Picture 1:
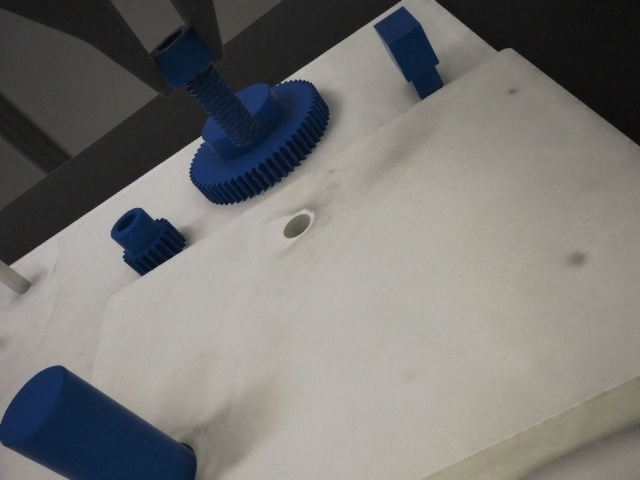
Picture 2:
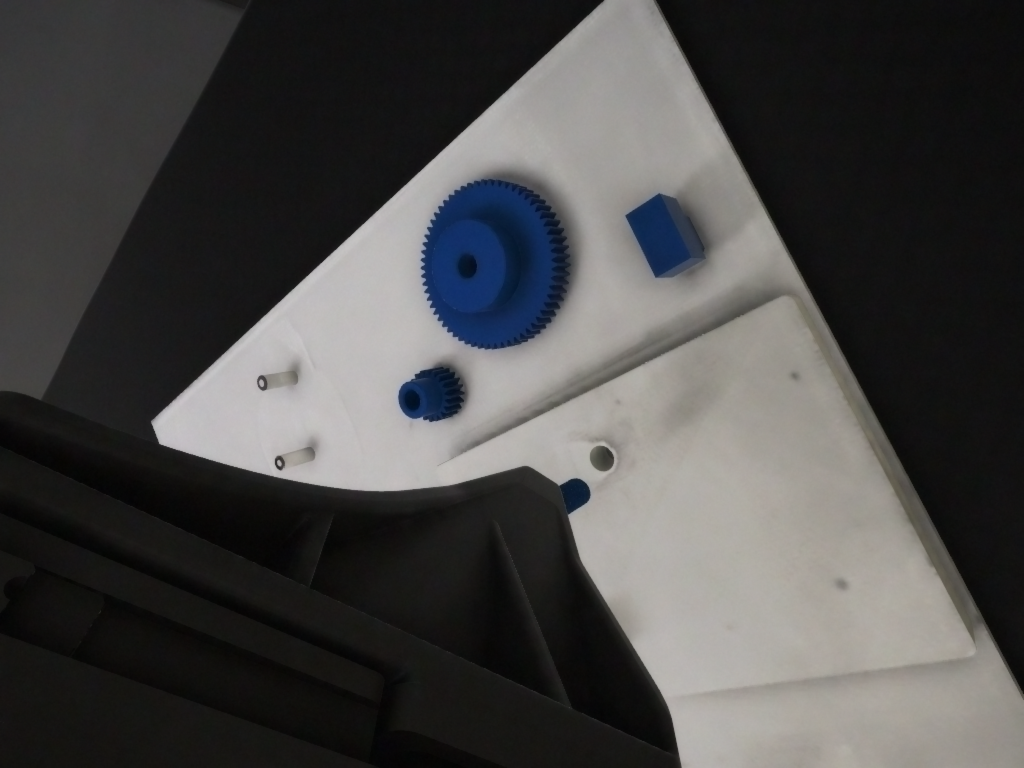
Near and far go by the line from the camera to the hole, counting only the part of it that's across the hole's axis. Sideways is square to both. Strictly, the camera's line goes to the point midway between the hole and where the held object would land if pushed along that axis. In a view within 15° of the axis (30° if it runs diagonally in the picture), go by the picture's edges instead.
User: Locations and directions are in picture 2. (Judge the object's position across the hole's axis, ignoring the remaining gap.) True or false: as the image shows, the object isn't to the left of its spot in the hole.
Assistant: True
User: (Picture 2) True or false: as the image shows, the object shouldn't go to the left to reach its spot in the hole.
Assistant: False
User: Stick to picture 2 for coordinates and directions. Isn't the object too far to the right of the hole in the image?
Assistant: Yes
